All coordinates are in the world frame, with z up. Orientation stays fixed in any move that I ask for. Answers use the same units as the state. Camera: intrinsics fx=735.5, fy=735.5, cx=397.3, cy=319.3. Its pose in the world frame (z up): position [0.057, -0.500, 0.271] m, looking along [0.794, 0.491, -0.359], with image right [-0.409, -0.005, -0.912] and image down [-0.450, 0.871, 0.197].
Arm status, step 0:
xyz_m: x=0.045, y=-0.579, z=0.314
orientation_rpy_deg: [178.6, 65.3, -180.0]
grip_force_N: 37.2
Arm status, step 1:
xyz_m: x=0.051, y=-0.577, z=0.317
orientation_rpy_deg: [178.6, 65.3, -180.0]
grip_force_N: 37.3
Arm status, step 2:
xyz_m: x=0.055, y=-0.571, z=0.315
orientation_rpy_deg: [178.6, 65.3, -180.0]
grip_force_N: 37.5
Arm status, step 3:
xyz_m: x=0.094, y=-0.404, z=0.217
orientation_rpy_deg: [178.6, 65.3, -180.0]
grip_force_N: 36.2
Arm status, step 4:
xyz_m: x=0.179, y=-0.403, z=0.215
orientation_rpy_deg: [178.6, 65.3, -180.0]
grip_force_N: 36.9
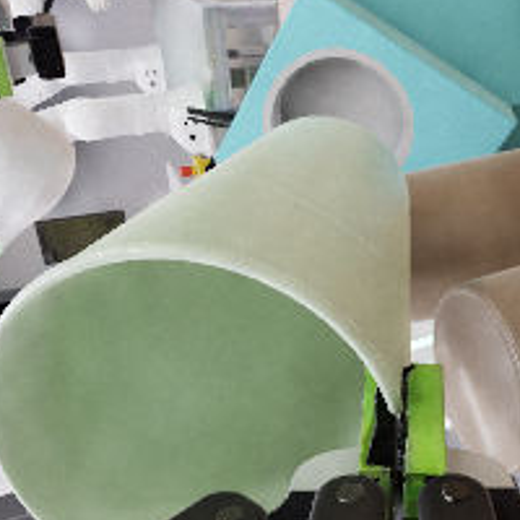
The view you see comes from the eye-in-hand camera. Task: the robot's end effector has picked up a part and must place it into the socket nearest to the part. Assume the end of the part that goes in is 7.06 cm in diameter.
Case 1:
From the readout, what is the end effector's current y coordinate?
-0.403 m
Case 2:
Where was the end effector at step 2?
x=0.055, y=-0.571, z=0.315
